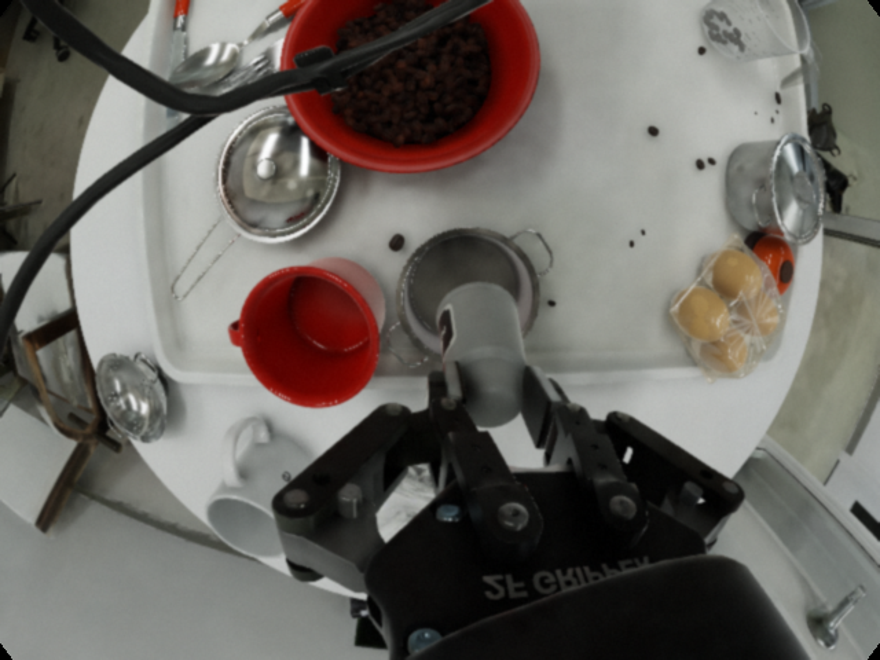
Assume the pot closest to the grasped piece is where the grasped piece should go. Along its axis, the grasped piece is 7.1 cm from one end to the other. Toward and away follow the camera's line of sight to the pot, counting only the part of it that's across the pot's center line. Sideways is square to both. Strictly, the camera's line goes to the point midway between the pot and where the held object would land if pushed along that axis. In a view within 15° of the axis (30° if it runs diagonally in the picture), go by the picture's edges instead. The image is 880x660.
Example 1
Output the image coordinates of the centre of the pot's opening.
(469, 300)

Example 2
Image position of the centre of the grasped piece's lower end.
(477, 316)

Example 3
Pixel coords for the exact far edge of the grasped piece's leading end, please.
(491, 345)

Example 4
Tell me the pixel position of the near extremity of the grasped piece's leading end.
(460, 284)

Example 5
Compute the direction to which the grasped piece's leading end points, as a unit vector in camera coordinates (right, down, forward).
[-0.01, -0.61, 0.80]

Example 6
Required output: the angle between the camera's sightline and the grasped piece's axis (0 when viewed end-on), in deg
36

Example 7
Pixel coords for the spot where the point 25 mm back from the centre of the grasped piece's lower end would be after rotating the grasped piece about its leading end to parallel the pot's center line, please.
(483, 331)

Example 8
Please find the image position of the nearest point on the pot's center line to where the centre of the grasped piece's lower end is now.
(476, 317)

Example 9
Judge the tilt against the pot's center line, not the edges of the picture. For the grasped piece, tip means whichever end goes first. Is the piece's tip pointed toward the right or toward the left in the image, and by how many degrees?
Toward the right, 9°

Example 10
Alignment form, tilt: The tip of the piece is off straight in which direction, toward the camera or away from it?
The tip is off straight by 17° toward the camera.

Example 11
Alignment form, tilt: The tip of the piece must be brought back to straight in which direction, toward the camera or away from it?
The tip must be brought back 17° away from the camera.
